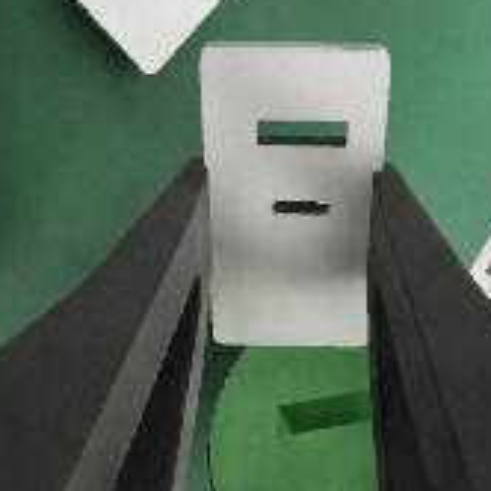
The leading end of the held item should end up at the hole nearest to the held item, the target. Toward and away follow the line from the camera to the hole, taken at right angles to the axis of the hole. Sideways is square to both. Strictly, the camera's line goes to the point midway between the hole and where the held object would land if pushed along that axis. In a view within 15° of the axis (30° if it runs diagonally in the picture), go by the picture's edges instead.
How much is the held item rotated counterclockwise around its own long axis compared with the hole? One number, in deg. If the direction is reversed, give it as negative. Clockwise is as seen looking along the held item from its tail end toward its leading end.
0.9

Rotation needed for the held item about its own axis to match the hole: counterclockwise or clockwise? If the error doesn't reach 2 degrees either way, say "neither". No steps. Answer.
neither

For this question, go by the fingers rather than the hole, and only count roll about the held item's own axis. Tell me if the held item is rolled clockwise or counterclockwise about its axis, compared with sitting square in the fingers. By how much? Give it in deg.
0.9 degrees counterclockwise

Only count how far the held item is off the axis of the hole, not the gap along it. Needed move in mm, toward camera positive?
1.9 mm

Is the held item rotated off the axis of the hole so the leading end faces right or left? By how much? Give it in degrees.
18.3 degrees left

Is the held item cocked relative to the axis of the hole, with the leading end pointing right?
No

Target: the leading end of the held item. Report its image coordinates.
[291, 339]

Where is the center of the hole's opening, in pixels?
[354, 407]

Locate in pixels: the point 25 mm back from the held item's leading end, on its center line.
[292, 211]

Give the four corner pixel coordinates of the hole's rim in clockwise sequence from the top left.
[277, 406], [433, 377], [437, 408], [276, 437]

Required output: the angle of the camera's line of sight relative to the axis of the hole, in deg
36.0

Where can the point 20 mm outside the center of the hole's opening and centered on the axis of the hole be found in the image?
[316, 325]

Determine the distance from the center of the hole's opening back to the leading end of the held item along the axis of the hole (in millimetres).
17.9

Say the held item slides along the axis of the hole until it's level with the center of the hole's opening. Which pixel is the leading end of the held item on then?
[327, 411]

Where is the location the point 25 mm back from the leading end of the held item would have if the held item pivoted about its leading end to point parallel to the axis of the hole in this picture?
[231, 221]
